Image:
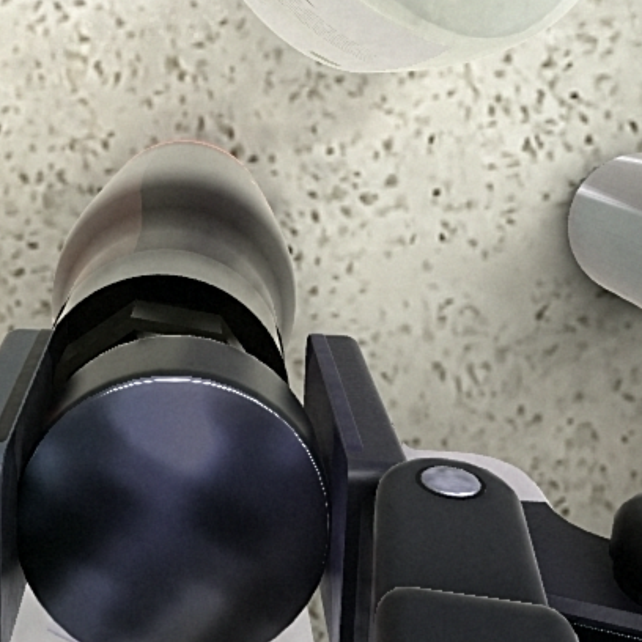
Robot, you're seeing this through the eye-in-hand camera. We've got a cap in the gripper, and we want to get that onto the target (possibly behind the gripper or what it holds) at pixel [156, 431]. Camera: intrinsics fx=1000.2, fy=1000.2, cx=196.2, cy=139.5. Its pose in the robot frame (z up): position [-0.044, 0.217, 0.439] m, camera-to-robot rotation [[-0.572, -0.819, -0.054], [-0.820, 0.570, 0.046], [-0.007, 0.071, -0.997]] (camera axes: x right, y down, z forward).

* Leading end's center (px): (176, 471)
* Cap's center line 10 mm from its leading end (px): (173, 516)
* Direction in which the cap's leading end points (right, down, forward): [0.01, -0.13, 0.99]
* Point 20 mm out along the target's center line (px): (146, 507)
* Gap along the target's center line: 3 mm
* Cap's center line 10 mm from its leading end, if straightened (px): (173, 510)
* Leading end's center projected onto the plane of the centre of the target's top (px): (177, 461)
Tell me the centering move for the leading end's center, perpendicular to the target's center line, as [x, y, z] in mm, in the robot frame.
[4.2, -0.1, 0.0]
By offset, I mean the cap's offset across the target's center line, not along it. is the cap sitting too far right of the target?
yes
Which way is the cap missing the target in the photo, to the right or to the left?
It's missing it to the right.
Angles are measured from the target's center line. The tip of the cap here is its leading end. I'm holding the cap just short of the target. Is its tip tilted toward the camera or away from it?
Toward the camera.
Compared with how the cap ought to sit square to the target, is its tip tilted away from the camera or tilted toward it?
Toward it
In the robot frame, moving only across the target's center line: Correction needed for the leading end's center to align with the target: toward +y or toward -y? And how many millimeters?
0 mm
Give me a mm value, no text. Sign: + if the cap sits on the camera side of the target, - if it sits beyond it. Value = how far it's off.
-3
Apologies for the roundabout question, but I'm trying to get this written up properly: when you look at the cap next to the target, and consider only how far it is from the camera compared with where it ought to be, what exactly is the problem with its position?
It's too far from the camera
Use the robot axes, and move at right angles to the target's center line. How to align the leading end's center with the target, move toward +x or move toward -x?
+x
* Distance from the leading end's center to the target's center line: 4 mm
